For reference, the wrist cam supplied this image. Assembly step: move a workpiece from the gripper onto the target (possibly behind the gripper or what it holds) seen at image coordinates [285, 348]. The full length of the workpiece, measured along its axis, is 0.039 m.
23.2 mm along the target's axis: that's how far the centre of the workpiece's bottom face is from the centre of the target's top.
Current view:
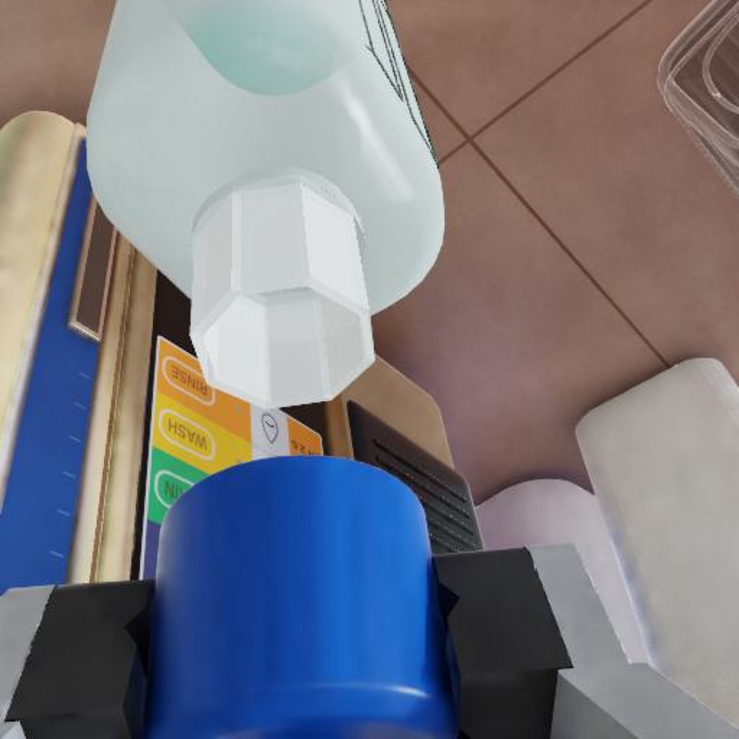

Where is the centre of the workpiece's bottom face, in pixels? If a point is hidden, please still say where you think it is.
(295, 530)
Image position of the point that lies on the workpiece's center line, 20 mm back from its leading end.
(302, 714)
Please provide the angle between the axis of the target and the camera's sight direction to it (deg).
45°
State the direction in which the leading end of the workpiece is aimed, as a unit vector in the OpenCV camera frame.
[-0.10, -0.73, 0.68]
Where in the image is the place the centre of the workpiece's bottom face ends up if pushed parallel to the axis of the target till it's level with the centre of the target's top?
(286, 378)
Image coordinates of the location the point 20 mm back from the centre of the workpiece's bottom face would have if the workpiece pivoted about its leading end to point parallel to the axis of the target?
(306, 713)
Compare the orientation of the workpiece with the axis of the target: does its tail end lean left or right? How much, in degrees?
left, 1°
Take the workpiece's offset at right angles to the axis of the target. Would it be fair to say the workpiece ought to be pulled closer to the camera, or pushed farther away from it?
pulled
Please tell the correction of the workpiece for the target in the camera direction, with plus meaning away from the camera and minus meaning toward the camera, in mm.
-5.5 mm
